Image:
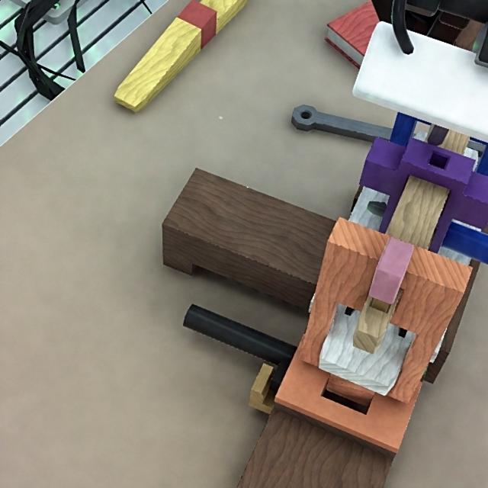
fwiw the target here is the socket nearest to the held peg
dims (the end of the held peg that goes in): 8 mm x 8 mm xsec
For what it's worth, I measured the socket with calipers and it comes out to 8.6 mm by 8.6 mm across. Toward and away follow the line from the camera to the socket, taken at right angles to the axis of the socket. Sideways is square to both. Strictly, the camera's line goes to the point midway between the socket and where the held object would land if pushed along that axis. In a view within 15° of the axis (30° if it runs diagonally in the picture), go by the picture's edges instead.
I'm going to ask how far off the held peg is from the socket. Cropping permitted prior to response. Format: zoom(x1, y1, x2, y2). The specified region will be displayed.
zoom(370, 110, 470, 210)
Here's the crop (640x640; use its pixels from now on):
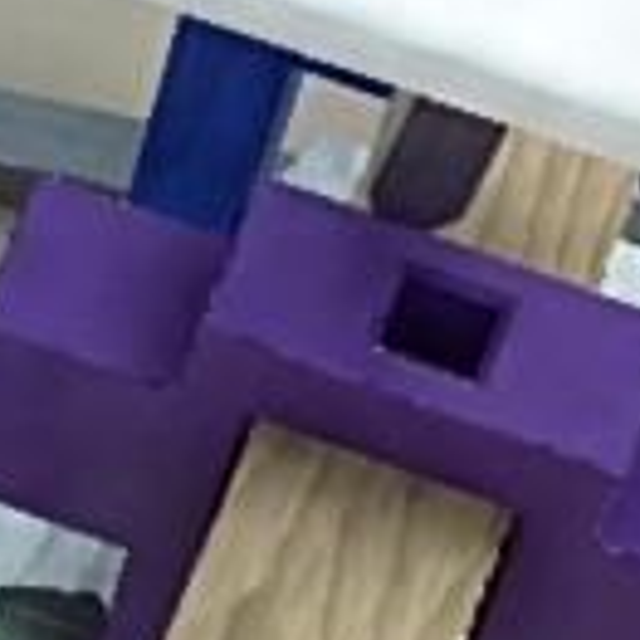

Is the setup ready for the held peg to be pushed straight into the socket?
No. Swing the held peg's upper end 4.2° left and 8.1° away from the camera, pivoting on its lower end. Turn it 10.7° clockwise, as seen from its upper end. Shift the held peg 6 mm right and 8 mm toward the camera. Then push it straight in.

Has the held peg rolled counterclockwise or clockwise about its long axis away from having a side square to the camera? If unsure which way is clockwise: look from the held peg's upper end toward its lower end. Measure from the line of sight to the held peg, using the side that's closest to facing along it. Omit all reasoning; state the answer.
counterclockwise
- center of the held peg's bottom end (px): (405, 201)
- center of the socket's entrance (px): (440, 321)
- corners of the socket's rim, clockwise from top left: (402, 262), (511, 301), (479, 380), (369, 341)
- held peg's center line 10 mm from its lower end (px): (438, 136)
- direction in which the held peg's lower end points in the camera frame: [-0.08, 0.43, 0.90]
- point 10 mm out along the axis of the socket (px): (470, 241)
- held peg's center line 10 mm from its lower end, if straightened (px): (434, 120)
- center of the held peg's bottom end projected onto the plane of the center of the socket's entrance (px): (395, 230)
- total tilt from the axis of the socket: 9.1°
